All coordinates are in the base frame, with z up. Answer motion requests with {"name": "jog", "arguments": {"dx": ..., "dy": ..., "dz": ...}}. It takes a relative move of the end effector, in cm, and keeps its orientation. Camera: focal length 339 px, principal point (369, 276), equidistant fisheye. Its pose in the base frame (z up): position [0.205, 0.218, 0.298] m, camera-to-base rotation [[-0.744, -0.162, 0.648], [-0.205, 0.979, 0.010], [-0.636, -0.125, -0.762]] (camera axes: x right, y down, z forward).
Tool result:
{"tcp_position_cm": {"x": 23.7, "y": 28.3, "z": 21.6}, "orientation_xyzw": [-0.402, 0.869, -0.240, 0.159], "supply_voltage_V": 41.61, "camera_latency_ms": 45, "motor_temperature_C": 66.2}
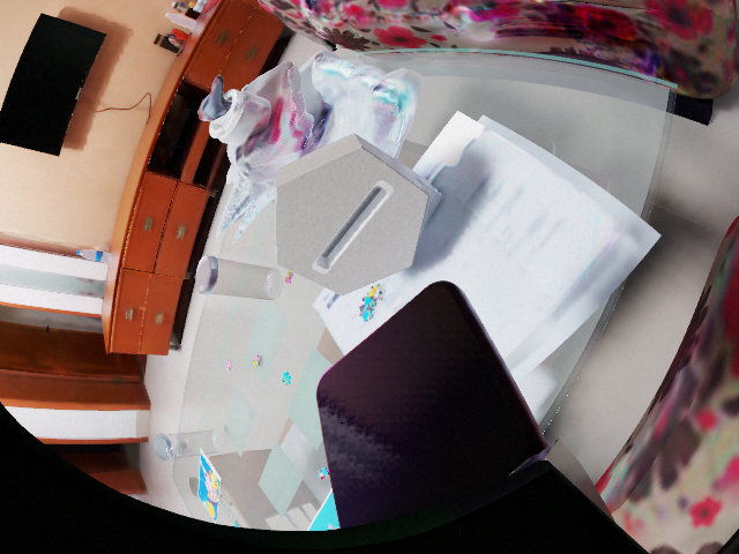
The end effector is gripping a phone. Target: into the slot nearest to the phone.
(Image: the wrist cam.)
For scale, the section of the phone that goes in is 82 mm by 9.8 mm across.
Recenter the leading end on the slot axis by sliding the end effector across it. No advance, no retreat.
{"name": "jog", "arguments": {"dx": 0.4, "dy": 2.1, "dz": -2.1}}
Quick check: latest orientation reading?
[-0.402, 0.869, -0.240, 0.159]
